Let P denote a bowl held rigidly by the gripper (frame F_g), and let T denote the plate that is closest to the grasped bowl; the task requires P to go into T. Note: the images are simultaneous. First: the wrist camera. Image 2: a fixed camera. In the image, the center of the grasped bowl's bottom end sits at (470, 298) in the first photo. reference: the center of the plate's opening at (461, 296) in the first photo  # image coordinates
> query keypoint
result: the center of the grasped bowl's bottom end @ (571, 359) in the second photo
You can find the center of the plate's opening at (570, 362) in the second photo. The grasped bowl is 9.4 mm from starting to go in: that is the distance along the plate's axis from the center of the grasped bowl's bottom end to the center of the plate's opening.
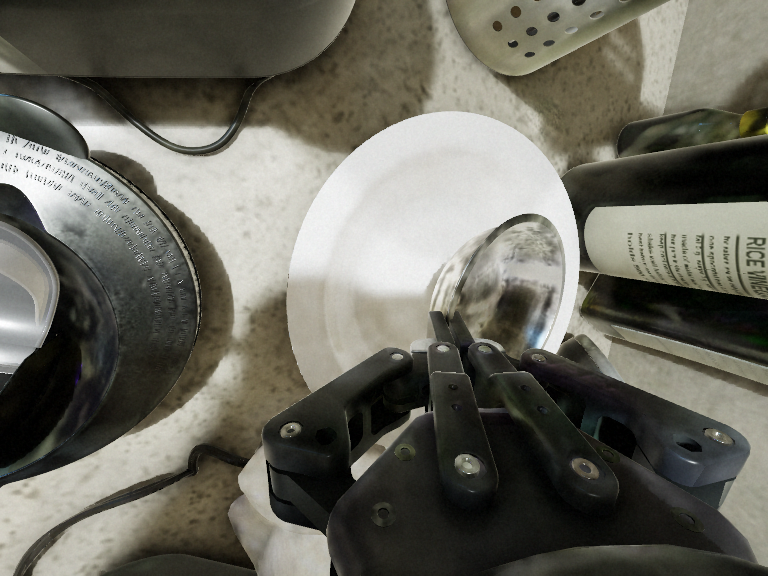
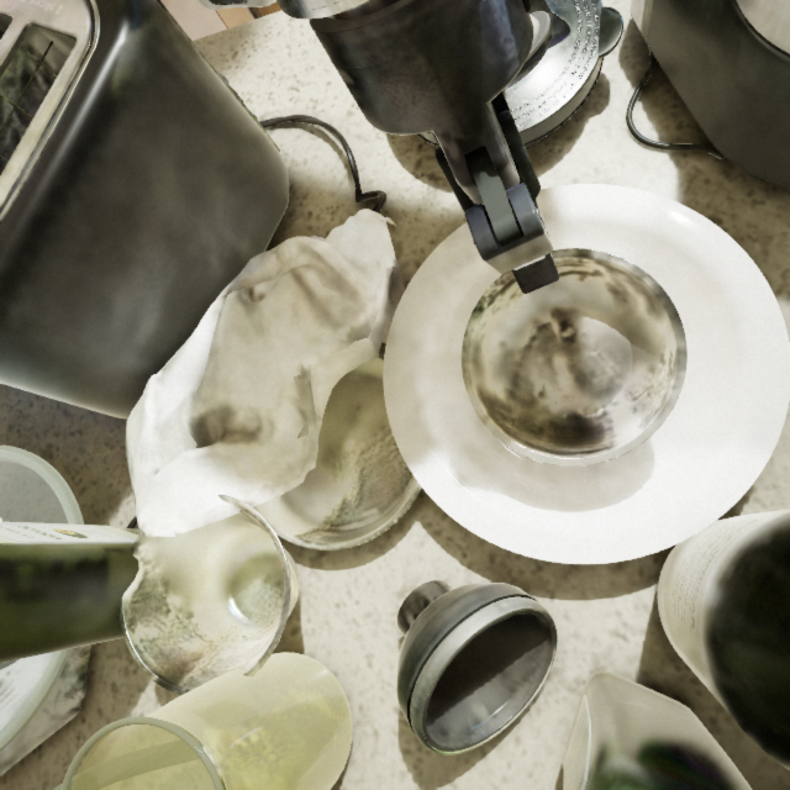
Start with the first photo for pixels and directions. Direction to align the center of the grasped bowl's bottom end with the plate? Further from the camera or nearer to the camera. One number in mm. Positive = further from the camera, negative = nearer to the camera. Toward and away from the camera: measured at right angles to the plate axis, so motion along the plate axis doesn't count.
-1
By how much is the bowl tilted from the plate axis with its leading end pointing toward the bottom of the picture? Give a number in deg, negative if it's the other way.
-0.8
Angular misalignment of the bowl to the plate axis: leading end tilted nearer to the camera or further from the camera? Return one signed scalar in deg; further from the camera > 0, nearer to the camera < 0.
-14.2
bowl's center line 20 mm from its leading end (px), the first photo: (496, 308)
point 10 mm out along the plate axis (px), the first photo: (470, 299)
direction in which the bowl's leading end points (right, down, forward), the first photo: [-0.58, -0.26, 0.77]
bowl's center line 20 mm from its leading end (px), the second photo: (569, 358)
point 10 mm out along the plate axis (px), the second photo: (570, 357)
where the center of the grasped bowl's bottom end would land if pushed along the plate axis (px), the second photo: (571, 363)
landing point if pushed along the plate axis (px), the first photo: (462, 295)
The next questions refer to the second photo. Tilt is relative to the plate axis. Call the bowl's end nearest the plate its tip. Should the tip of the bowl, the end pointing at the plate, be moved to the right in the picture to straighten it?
No
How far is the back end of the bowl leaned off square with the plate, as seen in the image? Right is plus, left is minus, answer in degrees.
-2.5°
